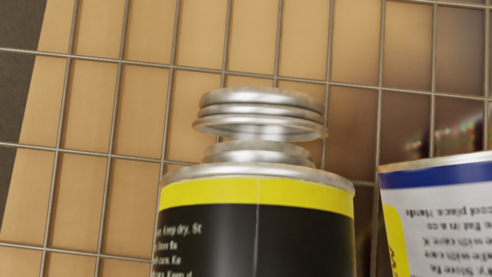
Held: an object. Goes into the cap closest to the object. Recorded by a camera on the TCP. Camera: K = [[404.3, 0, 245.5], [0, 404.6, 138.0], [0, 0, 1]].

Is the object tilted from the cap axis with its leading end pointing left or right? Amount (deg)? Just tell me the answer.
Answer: left, 1°

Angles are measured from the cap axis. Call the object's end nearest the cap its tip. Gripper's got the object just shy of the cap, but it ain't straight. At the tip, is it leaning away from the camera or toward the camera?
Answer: Away

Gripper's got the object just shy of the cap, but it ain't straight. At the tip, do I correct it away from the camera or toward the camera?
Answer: Toward

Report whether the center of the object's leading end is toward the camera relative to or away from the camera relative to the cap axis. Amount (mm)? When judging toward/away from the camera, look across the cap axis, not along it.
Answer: Can't tell exactly from this view: somewhere between 2.0 mm toward and 9.0 mm away. A closer look or another angle would help.

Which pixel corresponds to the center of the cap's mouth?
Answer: (259, 133)

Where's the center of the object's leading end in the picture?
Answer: (257, 156)

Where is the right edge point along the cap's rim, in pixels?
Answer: (320, 136)

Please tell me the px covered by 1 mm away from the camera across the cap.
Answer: 0.4

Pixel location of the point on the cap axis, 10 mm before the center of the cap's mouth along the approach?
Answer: (258, 161)

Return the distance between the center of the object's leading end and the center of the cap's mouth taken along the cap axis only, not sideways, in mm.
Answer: 8.1 mm

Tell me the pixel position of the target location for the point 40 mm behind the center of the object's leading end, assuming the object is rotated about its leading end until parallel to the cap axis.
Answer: (251, 268)

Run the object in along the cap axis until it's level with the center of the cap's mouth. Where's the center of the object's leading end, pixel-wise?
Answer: (258, 135)
